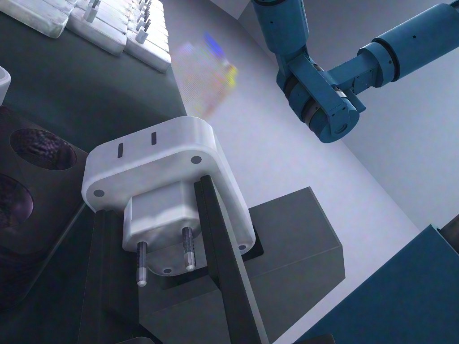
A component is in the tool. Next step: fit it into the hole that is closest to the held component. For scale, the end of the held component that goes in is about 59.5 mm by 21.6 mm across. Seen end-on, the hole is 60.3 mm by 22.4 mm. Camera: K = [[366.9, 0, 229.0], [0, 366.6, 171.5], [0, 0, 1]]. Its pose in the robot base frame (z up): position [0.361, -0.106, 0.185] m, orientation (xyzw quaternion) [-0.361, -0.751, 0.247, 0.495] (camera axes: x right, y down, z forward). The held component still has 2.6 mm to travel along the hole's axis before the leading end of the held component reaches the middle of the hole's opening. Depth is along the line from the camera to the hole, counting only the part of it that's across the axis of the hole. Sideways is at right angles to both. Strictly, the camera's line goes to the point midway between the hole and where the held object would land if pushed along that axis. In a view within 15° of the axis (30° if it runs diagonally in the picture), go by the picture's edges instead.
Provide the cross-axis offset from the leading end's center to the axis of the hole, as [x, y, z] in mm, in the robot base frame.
[1.6, 1.1, -0.3]

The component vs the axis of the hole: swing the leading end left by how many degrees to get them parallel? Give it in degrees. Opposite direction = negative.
1

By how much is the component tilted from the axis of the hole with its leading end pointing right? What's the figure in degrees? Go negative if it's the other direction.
1

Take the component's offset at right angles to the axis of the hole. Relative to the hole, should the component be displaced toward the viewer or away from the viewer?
Toward the viewer

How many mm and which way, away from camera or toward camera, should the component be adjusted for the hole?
2 mm toward the camera.

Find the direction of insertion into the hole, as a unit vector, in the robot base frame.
[-0.52, 0.60, -0.60]

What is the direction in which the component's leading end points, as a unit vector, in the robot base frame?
[-0.53, 0.62, -0.58]

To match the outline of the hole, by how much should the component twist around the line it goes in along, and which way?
Anticlockwise, 4°.

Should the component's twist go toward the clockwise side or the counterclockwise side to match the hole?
counterclockwise
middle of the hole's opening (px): (209, 255)
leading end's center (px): (207, 250)
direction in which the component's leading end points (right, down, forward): [0.29, 0.65, 0.70]
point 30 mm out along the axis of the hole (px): (191, 226)
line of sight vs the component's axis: 36 degrees
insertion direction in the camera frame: [0.27, 0.66, 0.71]
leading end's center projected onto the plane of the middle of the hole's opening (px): (208, 252)
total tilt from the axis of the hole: 1 degree
